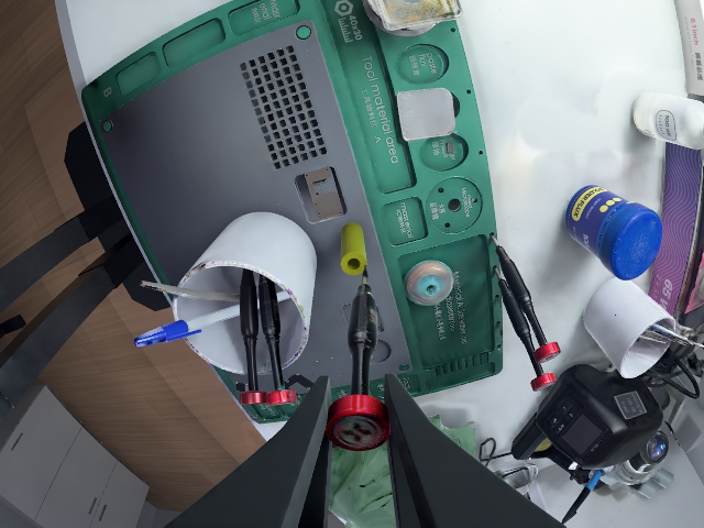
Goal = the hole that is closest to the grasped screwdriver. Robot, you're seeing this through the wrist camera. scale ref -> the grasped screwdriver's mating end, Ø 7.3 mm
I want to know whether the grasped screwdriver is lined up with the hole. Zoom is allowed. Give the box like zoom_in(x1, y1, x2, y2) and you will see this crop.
zoom_in(300, 220, 420, 340)
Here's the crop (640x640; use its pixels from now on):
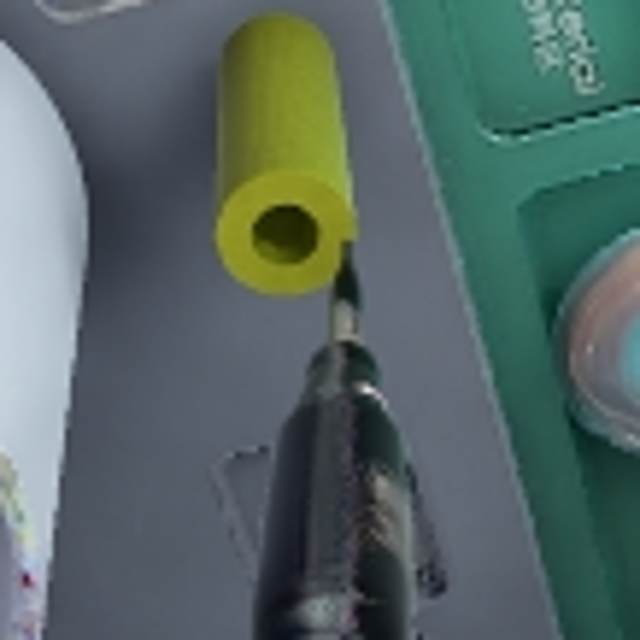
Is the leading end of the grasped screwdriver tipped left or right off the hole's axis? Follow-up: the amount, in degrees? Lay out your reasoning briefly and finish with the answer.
Leading end at x=348, y=239
50 mm back along its center line: x=340, y=443
If it were straight, that would be at x=377, y=491
The difference has a component of 33.9 px left
At about 10.97 px/mm, that's 33.9 / 10.97 = 3.1 mm
Its back end leans asin(3.1 / 50) = 4° that way, so its leading end points right
Final answer: 4 degrees right
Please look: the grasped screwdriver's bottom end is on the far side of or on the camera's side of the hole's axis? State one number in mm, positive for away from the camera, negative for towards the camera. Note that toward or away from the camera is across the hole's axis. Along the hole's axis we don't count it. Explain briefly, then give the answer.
Leading end at x=348, y=239, hole at x=285, y=235
Gap along the axis ≈ 0.9 mm
Pushed straight in, it lands at x=348, y=236
Its miss has a component of 6.3 px away from the camera
Scale that way ≈ 7.65 px/mm
Offset = 6.3 / 7.65 = 0.8 mm
Final answer: 0.8
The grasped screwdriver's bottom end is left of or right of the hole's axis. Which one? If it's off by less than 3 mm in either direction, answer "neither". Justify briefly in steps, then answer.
Leading end at x=348, y=239, hole at x=285, y=235
Gap along the axis ≈ 0.9 mm
Pushed straight in, it lands at x=348, y=236
Its miss has a component of 62.2 px right
Scale that way ≈ 8.63 px/mm
Offset = 62.2 / 8.63 = 7.2 mm
Final answer: Right
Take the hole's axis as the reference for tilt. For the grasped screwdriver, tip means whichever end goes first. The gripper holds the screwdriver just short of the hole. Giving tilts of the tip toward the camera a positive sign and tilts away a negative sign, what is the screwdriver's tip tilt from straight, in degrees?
-6°
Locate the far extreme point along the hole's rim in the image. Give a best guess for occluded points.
x=288, y=265
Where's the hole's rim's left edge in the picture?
x=251, y=238
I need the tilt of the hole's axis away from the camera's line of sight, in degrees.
27
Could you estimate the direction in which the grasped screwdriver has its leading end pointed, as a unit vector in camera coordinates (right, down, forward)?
[0.05, -0.37, 0.93]
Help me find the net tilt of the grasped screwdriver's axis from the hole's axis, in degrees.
7
